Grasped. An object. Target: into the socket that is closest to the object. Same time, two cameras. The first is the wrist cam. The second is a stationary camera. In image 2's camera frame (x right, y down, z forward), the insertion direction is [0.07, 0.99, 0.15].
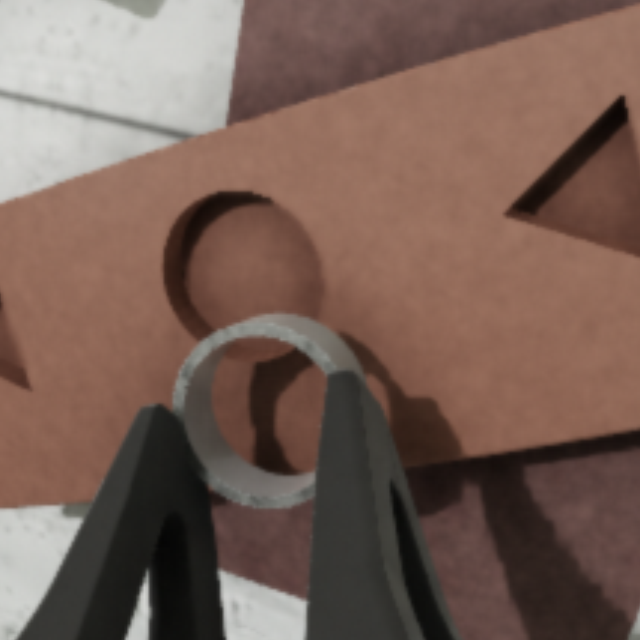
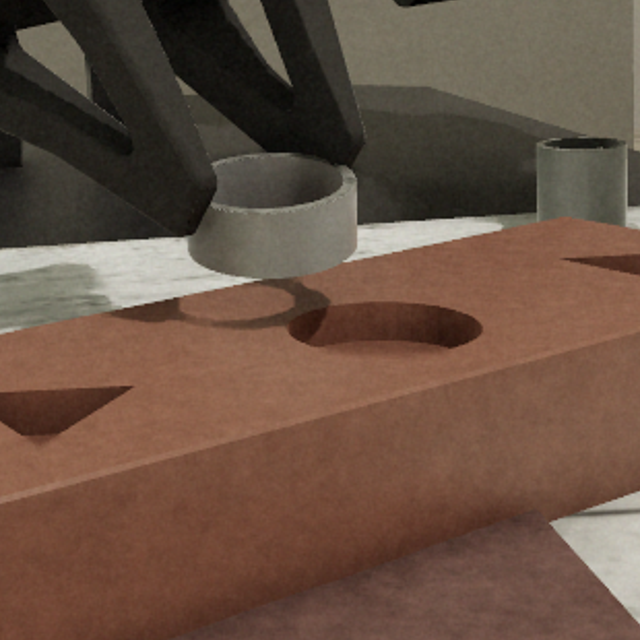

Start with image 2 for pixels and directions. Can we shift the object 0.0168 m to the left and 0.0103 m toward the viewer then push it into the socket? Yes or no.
No. That move goes the wrong way. Swing the object's tail end 10° away from the viewer, pivoting on its leading end. Shift the object 0.0168 m to the right and 0.0103 m toward the viewer. Then guide it straight in.
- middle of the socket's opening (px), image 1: (239, 278)
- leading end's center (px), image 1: (283, 401)
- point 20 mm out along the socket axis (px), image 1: (183, 312)
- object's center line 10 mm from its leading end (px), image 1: (261, 416)
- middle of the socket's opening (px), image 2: (383, 326)
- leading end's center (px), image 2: (271, 243)
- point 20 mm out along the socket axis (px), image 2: (378, 199)
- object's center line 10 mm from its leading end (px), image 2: (268, 186)
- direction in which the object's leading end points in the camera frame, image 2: [0.11, 0.94, 0.33]
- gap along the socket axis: 0.0112 m
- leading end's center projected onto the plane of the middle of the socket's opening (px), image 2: (274, 310)
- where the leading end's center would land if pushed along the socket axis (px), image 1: (308, 376)
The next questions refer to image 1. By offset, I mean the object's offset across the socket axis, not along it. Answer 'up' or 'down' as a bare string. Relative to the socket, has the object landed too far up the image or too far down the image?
down
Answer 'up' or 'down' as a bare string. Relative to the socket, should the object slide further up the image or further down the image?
up
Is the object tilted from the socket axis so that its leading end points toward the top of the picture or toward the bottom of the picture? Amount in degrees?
down, 10°
